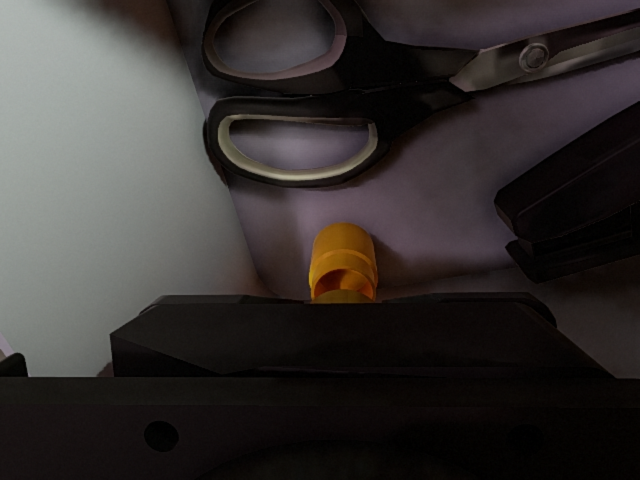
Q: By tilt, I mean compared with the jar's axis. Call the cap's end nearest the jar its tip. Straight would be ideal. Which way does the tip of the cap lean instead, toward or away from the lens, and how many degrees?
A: Away from the lens, 9°
